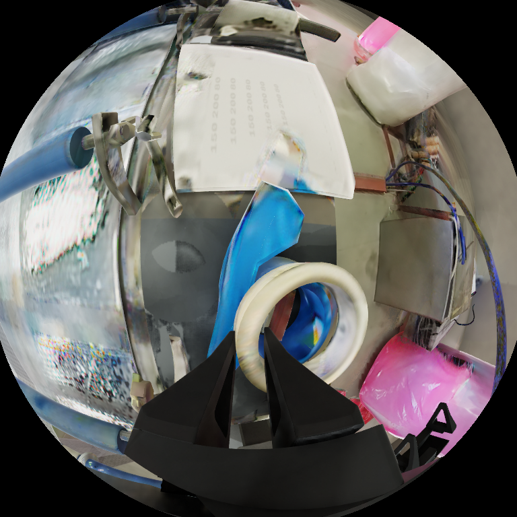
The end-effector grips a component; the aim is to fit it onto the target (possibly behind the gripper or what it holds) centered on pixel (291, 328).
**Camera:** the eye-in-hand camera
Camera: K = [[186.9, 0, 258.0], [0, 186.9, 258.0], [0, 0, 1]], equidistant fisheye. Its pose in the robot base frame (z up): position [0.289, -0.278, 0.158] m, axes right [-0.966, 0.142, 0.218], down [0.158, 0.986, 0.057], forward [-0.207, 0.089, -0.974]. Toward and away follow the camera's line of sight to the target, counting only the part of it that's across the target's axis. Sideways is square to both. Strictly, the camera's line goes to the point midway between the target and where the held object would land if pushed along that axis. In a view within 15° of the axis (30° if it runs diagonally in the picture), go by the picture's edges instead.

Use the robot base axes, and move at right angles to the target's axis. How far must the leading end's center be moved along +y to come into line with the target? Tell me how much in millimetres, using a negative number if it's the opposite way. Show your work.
Move right ≈ -6.2 mm, along [-0.82, -0.57, 0.00]
Move to the far side ≈ 7.0 mm, along [-0.57, 0.82, 0.00]
y: -6.2 × -0.57 + 7.0 × 0.82 = 9.3 mm
Answer: 9.3

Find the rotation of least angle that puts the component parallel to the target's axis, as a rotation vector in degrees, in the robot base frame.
[-3, 3, 0]

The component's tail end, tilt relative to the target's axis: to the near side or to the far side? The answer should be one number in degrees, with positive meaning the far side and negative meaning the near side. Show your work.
If it were straight, the component would be seen about 35° from end-on
It's seen about 34° from end-on
Its tail end leans 35 - 34 = 1° to the near side, so its leading end points to the far side
Answer: -1

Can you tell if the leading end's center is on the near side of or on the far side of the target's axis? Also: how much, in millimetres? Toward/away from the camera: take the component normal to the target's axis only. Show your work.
Leading end at [299, 325], target at [291, 328]
Gap along the axis ≈ 16.4 mm
Pushed straight on, it lands at [291, 318]
Its miss has a component of 6.9 px to the near side
Scale that way ≈ 0.99 px/mm
Offset = 6.9 / 0.99 = 7.0 mm
Answer: near side, 7.0 mm

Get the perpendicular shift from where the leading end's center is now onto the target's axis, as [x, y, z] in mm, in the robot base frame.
[1.2, 9.3, 0.0]

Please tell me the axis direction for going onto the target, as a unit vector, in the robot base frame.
[0.00, 0.00, -1.00]

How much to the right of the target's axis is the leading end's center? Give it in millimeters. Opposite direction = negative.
6.2

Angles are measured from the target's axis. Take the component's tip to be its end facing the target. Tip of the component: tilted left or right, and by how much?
Left by 4°

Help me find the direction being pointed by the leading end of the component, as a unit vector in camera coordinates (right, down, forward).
[-0.26, 0.01, 0.96]
